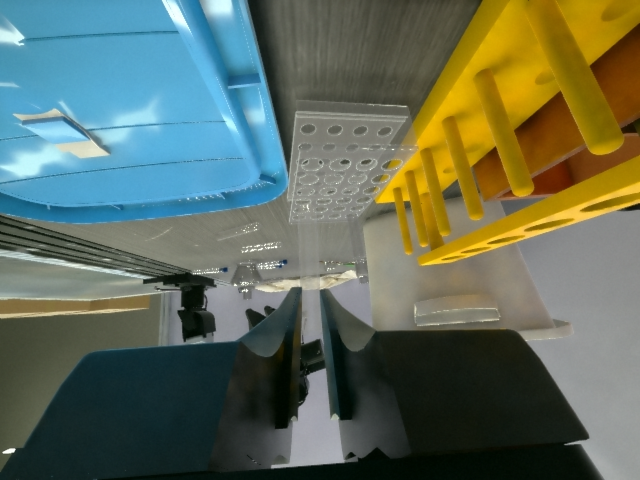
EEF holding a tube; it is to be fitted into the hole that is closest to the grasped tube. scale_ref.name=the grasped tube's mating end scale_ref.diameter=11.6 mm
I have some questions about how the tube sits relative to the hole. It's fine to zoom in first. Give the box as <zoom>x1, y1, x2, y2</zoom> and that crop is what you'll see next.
<zoom>230, 110, 400, 280</zoom>
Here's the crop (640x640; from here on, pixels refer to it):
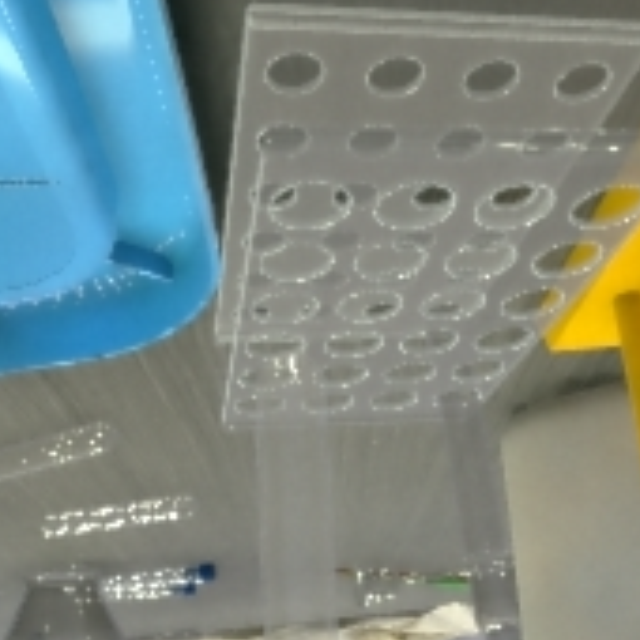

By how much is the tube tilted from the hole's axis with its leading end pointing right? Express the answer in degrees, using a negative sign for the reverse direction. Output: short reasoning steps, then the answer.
Leading end at (289, 351)
30 mm back along its center line: (296, 533)
If it were straight, that would be at (307, 527)
The difference has a component of 12.9 px left
At about 6.3 px/mm, that's 12.9 / 6.3 = 2.0 mm
Its tail end leans asin(2.0 / 30) = 4° that way, so its leading end points right
Answer: +4

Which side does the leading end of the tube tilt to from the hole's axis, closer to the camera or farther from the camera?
closer

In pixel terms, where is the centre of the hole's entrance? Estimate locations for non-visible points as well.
(310, 207)

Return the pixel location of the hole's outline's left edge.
(270, 212)

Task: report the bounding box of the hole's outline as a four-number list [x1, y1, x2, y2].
[271, 184, 350, 229]

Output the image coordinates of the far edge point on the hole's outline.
(312, 229)

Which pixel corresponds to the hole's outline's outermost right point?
(350, 203)

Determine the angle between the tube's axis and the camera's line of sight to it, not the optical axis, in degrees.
76°

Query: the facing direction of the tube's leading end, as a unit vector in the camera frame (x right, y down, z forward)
[-0.04, -0.99, 0.09]

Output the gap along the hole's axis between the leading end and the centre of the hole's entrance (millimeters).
25.9 mm

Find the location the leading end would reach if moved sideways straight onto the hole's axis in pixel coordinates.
(326, 346)

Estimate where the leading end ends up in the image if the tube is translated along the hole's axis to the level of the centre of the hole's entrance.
(274, 212)
